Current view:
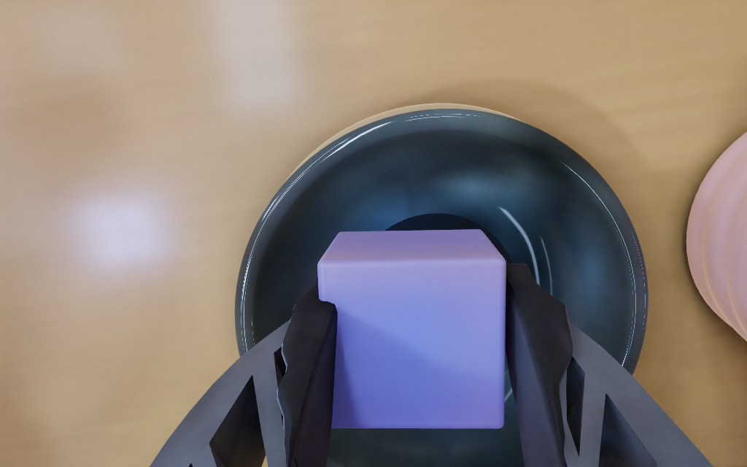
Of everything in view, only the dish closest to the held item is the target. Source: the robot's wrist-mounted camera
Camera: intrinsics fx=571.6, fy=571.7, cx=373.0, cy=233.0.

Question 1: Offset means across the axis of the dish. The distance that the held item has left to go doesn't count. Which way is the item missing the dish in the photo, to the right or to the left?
It's missing it to the left.
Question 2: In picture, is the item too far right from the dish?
No
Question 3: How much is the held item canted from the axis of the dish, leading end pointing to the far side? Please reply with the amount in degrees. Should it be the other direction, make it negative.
+3
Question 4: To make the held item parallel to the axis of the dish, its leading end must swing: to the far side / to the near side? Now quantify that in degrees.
near side, 3°
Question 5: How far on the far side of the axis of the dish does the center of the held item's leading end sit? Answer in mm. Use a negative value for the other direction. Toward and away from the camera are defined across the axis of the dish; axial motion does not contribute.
-10.1
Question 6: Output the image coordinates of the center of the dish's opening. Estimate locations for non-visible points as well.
(441, 322)
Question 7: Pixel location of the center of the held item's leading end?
(410, 297)
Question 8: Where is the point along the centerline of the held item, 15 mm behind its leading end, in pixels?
(411, 320)
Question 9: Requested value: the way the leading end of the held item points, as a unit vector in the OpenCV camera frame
[0.06, -0.17, 0.98]
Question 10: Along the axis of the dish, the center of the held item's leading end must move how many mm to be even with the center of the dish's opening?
9.2 mm
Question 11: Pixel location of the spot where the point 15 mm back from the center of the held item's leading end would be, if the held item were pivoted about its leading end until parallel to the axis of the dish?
(413, 324)
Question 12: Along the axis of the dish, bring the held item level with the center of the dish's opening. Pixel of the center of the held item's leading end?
(409, 284)
